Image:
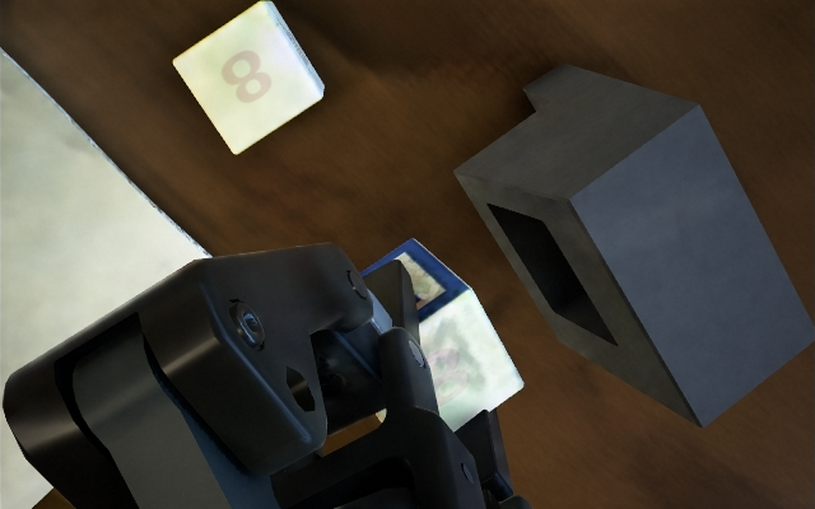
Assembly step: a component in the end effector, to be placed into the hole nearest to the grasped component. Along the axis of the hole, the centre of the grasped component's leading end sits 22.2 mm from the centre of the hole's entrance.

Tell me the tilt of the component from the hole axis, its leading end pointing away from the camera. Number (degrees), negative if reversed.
1
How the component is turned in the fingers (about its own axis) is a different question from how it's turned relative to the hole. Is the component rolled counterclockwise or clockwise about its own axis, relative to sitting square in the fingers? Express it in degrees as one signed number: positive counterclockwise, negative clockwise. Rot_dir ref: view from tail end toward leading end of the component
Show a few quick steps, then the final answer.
Across its leading end, its midline runs from (440, 259) to (494, 355)
Square in the fingers, that would run from (436, 255) to (499, 359)
So it's rolled about 10° clockwise
Answer: -10
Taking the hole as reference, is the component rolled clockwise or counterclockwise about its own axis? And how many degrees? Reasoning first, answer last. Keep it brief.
Across its leading end, its midline runs from (440, 259) to (494, 355)
Matched to the hole, that would run from (434, 254) to (501, 361)
So it's rolled about 14° clockwise
Answer: Clockwise, 14 degrees
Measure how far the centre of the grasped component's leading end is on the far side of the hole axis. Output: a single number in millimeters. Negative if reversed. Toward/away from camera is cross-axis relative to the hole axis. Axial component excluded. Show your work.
Leading end at (468, 309), hole at (548, 271)
Gap along the axis ≈ 22.2 mm
Pushed straight in, it lands at (547, 251)
Its miss has a component of 10.5 px towards the camera
Scale that way ≈ 1.05 px/mm
Offset = 10.5 / 1.05 = 10.0 mm
Answer: -10.0
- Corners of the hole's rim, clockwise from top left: (485, 202), (543, 220), (620, 348), (553, 312)
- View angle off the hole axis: 76 degrees
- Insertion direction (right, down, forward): [0.81, -0.58, 0.12]
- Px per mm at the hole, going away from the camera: 1.0
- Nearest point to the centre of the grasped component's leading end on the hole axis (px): (473, 326)
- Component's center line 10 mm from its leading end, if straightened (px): (432, 335)
